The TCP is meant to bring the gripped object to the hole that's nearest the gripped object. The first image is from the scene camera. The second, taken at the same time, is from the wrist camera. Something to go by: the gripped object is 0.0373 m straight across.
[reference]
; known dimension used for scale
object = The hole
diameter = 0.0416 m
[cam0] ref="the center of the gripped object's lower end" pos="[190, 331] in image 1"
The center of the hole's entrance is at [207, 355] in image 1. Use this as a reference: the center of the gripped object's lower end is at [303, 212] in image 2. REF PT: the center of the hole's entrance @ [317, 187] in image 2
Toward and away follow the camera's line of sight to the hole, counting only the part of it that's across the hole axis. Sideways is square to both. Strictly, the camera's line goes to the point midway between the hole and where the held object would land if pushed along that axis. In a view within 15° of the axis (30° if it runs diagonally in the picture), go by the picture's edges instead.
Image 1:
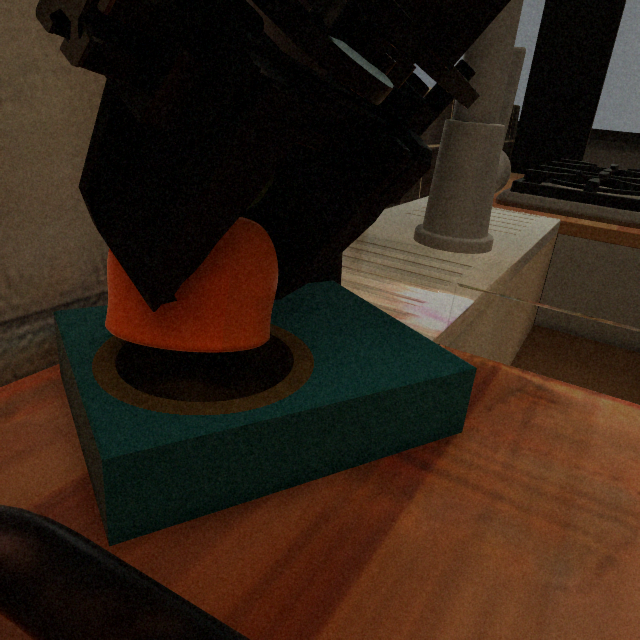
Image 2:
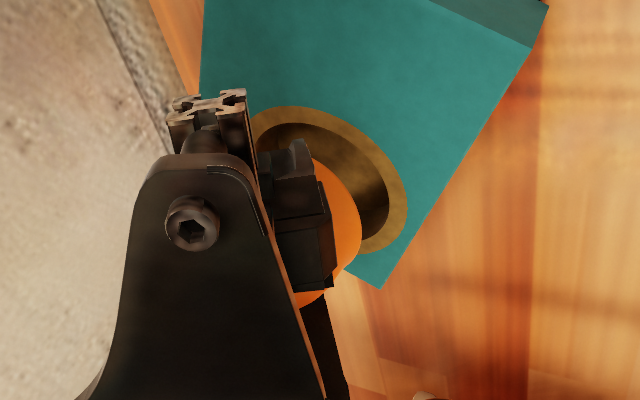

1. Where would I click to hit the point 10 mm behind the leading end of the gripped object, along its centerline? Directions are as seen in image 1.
[194, 289]

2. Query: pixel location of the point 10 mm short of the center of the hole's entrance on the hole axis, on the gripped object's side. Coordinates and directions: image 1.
[207, 317]

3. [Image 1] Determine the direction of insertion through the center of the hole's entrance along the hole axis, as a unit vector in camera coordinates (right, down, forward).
[-0.09, 0.92, 0.39]

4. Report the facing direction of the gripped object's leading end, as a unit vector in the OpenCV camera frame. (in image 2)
[0.54, -0.45, 0.72]

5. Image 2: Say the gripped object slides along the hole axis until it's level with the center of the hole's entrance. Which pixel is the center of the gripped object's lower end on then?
[314, 196]

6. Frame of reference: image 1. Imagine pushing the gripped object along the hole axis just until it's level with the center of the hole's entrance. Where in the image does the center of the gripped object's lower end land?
[190, 358]

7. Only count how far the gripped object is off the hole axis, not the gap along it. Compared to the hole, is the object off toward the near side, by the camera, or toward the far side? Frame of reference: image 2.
Toward the far side, 4.0 mm.

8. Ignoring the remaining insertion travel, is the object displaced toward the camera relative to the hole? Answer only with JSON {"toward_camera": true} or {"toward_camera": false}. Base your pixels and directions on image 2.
{"toward_camera": false}

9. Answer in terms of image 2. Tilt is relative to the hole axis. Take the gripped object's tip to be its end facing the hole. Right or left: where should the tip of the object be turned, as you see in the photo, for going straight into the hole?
left

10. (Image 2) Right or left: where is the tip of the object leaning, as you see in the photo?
right

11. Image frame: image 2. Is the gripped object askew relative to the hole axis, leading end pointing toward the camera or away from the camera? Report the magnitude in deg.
away, 7°

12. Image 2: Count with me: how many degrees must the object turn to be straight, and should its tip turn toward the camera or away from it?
7 degrees, toward the camera.

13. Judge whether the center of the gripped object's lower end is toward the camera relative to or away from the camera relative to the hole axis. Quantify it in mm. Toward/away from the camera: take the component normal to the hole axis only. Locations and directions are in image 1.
toward, 1.4 mm
